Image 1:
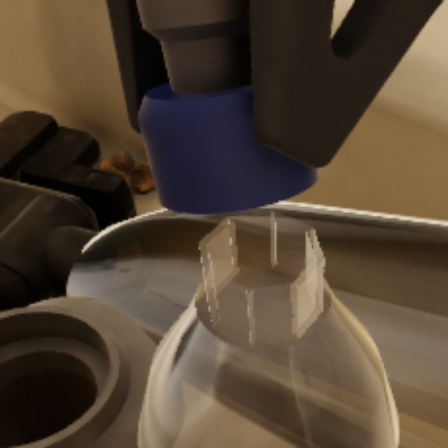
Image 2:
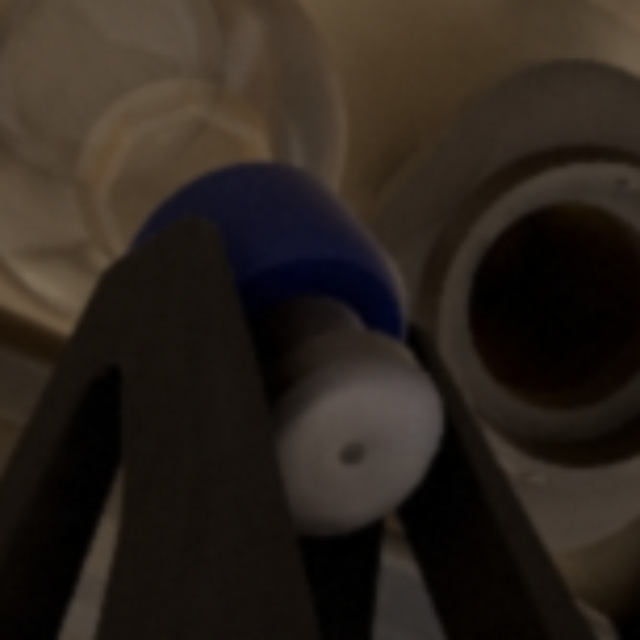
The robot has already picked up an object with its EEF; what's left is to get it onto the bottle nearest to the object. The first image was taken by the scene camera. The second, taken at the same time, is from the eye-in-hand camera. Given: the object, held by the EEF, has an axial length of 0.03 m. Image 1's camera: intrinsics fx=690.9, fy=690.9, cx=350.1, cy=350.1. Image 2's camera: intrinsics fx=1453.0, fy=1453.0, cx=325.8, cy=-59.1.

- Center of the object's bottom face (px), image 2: [241, 275]
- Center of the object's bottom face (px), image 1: [239, 185]
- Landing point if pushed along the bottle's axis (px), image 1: [242, 222]
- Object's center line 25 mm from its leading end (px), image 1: [206, 18]

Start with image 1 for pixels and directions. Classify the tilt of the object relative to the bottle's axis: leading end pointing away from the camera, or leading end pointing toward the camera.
Toward

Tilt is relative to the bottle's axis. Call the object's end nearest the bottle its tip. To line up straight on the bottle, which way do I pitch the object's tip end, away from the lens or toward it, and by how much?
Away from the lens, 19.9°
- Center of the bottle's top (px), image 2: [191, 199]
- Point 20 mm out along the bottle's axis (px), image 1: [255, 146]
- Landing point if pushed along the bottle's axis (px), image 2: [230, 259]

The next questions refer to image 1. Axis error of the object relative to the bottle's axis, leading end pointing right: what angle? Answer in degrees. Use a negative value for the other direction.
+6.8

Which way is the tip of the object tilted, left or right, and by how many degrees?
Right, 6.8 degrees
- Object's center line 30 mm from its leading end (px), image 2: [352, 453]
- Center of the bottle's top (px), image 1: [261, 250]
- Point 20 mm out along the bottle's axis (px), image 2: [216, 237]

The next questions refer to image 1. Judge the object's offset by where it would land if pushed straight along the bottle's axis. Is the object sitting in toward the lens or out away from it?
out

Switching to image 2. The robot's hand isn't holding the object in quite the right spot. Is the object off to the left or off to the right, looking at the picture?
It's off to the right.
